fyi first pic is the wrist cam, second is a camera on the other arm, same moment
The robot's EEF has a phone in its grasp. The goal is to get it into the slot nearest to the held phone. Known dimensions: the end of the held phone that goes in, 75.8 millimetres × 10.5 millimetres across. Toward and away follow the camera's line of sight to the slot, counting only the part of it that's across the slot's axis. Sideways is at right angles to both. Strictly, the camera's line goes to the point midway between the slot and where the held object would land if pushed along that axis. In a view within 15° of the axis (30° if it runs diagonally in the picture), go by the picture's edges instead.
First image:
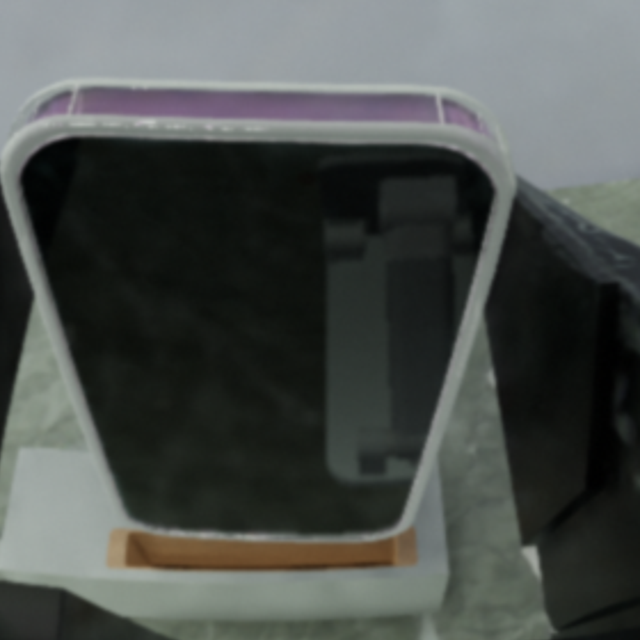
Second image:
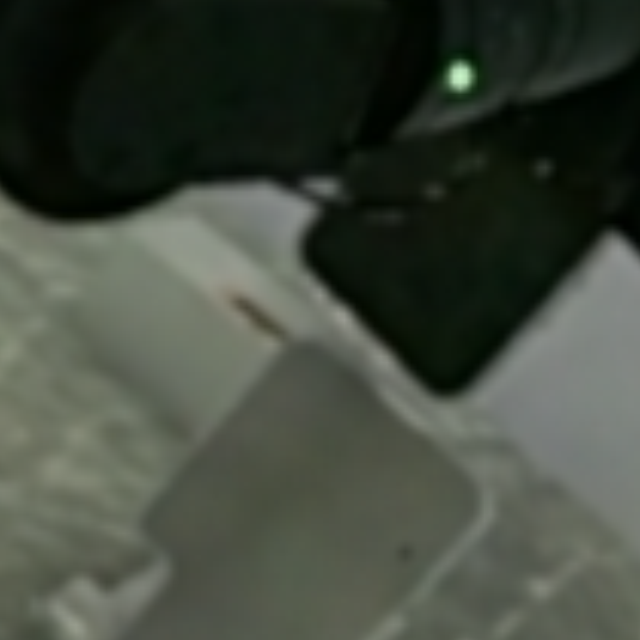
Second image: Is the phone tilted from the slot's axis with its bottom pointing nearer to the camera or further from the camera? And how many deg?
1.4° further
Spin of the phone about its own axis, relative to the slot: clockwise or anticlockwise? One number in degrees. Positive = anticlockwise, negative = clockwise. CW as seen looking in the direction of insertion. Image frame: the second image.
-1.0
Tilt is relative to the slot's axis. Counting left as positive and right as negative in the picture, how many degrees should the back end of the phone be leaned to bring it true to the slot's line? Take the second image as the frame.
5.1°
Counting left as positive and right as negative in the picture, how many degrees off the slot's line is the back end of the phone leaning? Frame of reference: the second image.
-5.1°
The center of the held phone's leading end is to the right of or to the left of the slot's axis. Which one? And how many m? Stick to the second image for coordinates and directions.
0.0032 m right
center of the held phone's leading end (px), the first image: [264, 525]
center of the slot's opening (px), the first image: [259, 551]
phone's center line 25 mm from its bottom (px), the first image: [263, 489]
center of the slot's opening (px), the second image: [328, 375]
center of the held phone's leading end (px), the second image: [364, 340]
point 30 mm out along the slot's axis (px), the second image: [377, 300]
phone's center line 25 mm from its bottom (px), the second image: [412, 282]
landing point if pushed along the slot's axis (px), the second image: [337, 380]
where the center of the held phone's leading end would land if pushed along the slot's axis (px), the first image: [269, 544]
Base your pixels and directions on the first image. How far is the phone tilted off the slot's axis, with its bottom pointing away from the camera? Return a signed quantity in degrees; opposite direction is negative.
+1.5
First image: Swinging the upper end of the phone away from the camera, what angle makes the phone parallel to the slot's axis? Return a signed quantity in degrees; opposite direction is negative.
+1.5
